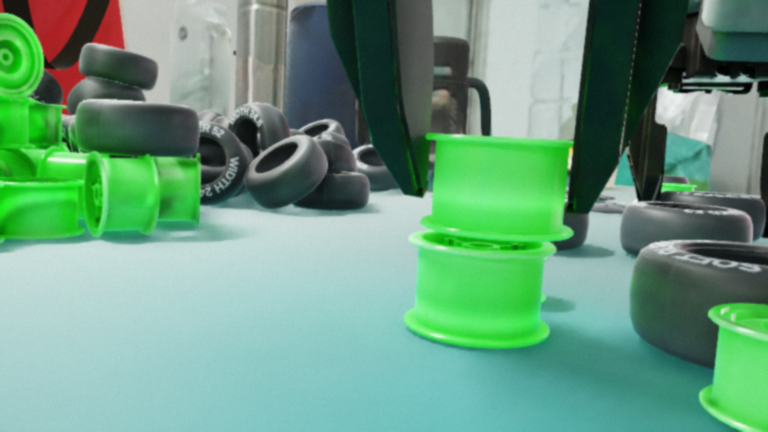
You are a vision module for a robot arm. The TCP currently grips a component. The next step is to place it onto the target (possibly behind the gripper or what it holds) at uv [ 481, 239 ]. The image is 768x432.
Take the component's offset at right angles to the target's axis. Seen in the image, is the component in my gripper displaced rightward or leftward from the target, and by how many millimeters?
Rightward, 2.9 mm
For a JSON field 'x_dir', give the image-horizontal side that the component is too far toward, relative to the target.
right
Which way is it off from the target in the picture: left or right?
Right
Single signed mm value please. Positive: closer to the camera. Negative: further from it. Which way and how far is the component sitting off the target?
3.5
